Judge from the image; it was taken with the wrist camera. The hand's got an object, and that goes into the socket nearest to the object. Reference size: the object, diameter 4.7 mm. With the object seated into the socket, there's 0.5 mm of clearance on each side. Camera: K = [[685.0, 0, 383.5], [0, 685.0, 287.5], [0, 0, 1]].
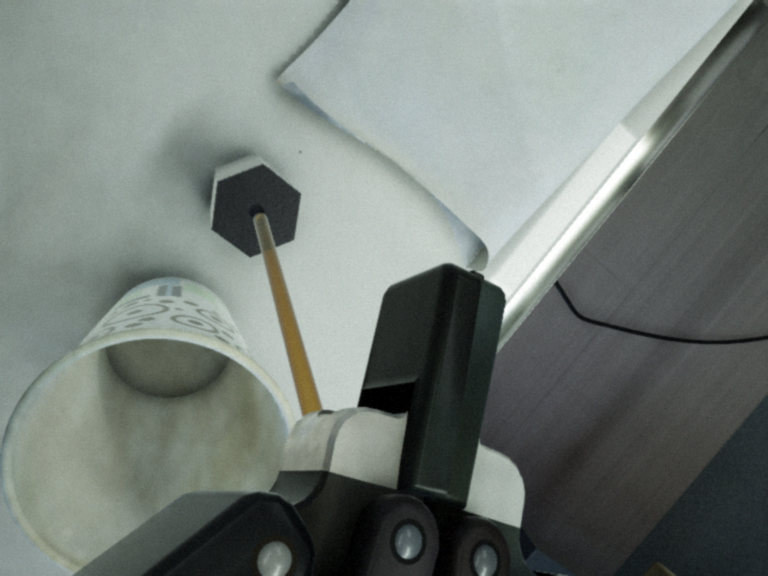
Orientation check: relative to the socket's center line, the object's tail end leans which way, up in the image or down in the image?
down

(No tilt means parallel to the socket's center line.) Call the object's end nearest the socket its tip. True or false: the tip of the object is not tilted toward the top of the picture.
False

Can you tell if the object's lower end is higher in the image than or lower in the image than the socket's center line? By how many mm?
higher, 2.6 mm

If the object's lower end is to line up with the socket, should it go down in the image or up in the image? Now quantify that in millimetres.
down, 2.6 mm

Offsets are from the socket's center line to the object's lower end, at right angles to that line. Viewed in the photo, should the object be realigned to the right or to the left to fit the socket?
Right

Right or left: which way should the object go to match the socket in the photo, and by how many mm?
Right, 0.8 mm

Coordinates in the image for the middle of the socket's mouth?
(256, 211)

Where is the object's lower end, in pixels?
(260, 218)

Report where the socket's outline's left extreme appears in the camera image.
(249, 211)

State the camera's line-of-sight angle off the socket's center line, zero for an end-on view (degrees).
10.4 degrees

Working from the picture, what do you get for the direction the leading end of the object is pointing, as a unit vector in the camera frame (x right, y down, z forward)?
[-0.26, -0.46, 0.85]

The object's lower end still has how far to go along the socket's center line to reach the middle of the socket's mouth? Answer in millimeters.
Can't tell exactly from nearly end-on: about 22 to 51 mm. A look from the side would settle it.

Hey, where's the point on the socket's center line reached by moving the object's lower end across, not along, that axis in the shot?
(262, 225)

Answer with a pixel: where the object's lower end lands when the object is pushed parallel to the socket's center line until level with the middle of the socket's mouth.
(254, 205)
